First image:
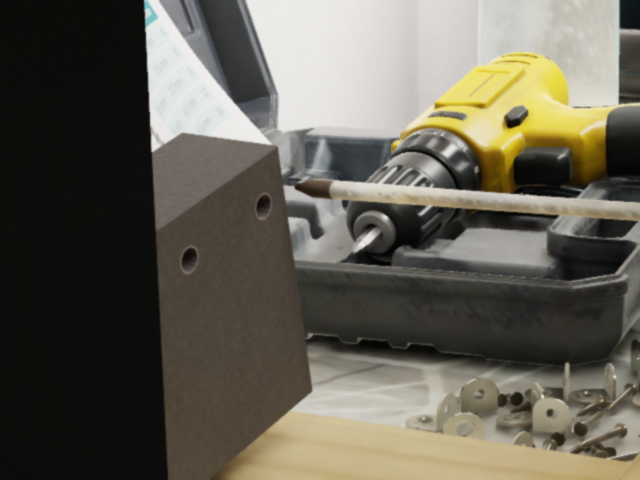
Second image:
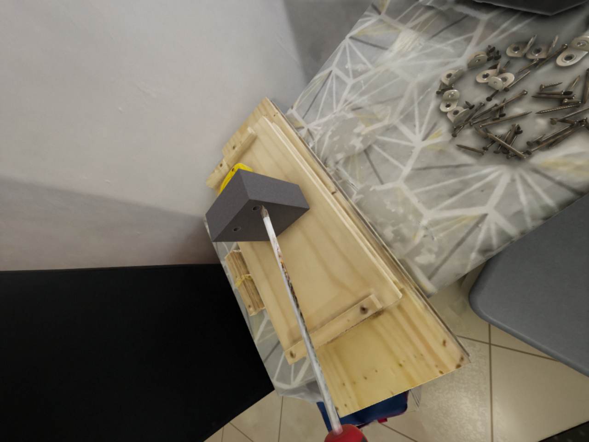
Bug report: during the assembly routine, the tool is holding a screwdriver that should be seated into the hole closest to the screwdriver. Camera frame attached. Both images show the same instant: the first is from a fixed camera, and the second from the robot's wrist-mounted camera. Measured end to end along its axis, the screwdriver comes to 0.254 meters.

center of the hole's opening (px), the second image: [256, 208]
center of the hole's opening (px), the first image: [263, 206]
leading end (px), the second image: [261, 205]
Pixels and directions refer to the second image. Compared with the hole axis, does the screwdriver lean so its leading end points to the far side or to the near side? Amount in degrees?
far side, 4°
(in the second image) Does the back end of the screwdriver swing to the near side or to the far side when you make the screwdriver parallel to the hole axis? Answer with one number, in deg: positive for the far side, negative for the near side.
4
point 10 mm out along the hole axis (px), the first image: [293, 210]
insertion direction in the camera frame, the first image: [-0.83, -0.14, 0.54]
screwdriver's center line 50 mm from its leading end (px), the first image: [455, 196]
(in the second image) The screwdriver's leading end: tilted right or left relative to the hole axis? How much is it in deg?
right, 1°
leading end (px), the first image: [295, 186]
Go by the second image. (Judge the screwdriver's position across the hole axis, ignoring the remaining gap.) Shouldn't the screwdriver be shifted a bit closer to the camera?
No
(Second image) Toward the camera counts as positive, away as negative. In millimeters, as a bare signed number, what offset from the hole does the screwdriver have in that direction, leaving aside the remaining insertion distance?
8
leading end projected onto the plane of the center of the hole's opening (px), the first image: [281, 184]
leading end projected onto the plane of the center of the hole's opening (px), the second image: [260, 201]
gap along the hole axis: 5 mm
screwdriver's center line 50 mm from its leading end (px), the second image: [281, 260]
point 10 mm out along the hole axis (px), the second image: [259, 217]
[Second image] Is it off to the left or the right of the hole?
right
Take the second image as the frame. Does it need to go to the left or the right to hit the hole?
left
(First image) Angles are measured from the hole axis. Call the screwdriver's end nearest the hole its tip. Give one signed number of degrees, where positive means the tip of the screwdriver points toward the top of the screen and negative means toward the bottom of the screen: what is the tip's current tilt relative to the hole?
-4
